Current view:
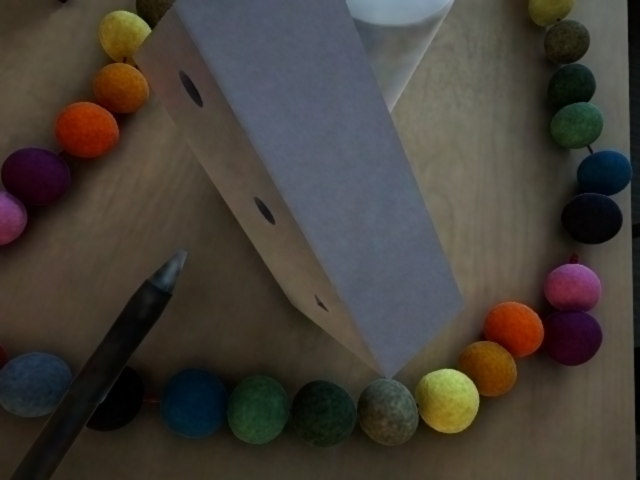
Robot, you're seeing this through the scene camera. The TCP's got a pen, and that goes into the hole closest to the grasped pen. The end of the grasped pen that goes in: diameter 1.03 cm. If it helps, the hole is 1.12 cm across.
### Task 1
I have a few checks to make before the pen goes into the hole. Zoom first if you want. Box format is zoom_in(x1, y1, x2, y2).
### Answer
zoom_in(100, 120, 370, 390)
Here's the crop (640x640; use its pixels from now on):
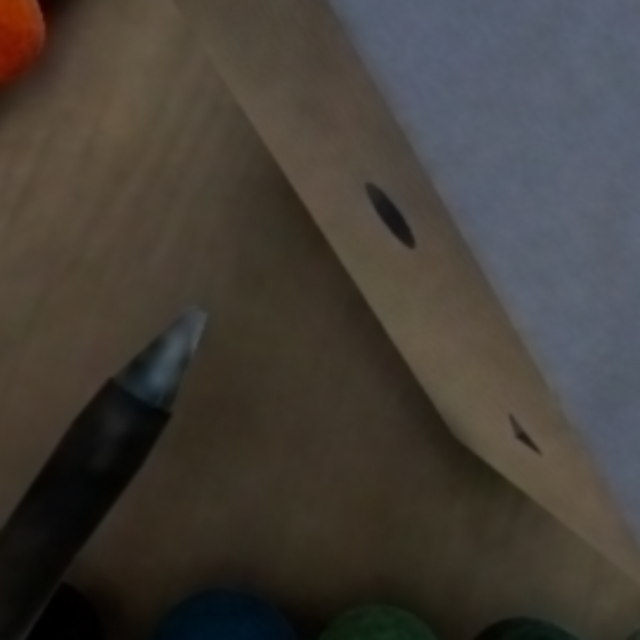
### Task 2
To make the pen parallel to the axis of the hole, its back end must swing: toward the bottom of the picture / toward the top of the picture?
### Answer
up
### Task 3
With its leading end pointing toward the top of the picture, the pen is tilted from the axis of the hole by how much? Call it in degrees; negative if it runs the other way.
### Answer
+21
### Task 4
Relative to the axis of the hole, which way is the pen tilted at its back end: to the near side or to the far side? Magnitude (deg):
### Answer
far side, 6°
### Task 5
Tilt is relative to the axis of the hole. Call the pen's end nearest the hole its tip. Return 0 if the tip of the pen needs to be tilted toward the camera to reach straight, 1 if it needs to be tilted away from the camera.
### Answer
1
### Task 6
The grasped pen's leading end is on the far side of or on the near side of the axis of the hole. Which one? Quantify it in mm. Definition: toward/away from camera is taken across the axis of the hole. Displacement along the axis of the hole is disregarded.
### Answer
far side, 0.8 mm
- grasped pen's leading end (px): (199, 309)
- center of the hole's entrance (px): (390, 215)
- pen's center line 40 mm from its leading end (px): (17, 580)
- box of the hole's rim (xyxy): [365, 181, 415, 248]
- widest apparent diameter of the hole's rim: 82 px
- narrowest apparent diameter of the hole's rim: 18 px
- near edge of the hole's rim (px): (398, 210)
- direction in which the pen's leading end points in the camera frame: [0.53, -0.84, 0.13]
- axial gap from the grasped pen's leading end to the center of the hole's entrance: 27.6 mm
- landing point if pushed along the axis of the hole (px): (370, 190)
